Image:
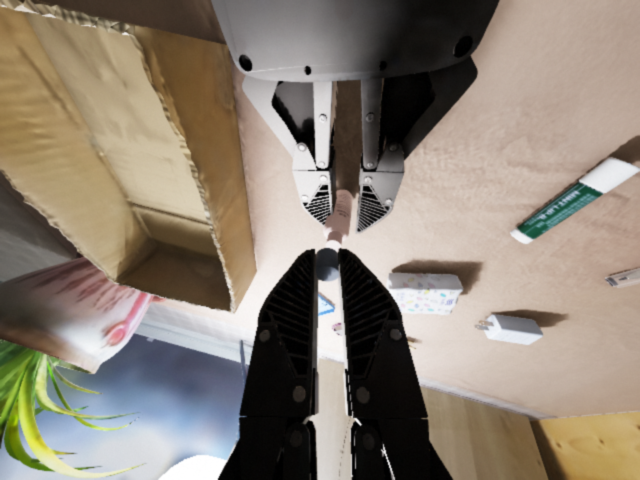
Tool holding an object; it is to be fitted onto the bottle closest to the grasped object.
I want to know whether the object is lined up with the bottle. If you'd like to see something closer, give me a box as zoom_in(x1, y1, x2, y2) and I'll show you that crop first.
zoom_in(270, 200, 370, 300)
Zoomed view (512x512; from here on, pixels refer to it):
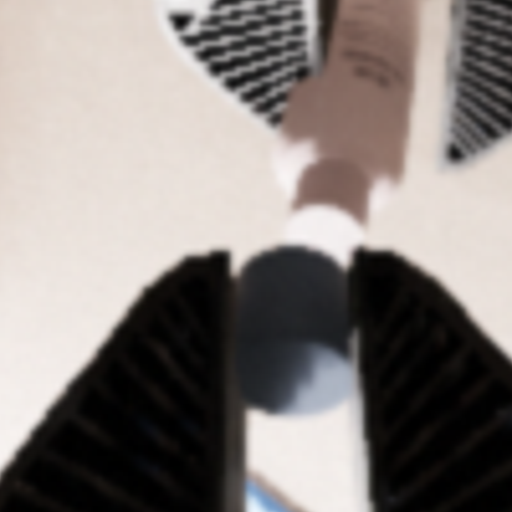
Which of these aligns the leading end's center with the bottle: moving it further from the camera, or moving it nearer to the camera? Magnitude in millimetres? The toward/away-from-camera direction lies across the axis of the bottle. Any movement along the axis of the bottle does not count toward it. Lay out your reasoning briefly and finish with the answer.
Leading end at (292, 286), bottle at (324, 237)
Gap along the axis ≈ 18.2 mm
Pushed straight on, it lands at (312, 193)
Its miss has a component of 40.3 px nearer to the camera
Scale that way ≈ 5.3 px/mm
Offset = 40.3 / 5.3 = 7.6 mm
Answer: 7.6 mm further
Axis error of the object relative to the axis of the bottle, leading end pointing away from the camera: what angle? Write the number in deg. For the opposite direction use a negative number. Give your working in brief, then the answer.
If it were straight, the object would be seen about 46° from end-on
It's seen about 45° from end-on
Its back end leans 46 - 45 = 1° nearer to the camera, so its leading end points further from the camera
Answer: 1
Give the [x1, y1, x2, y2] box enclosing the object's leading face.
[231, 241, 353, 328]
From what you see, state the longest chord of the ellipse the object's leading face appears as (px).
122
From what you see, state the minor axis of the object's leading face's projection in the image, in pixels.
86
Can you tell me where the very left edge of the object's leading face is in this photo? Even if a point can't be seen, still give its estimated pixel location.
(231, 281)
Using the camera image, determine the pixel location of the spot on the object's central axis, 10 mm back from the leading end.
(293, 347)
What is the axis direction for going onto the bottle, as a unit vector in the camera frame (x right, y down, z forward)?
[0.18, -0.64, 0.74]
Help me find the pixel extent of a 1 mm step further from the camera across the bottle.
5.1
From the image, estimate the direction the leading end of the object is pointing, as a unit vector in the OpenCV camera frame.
[0.01, -0.64, 0.77]
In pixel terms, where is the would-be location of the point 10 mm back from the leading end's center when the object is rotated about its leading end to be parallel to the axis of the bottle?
(279, 346)
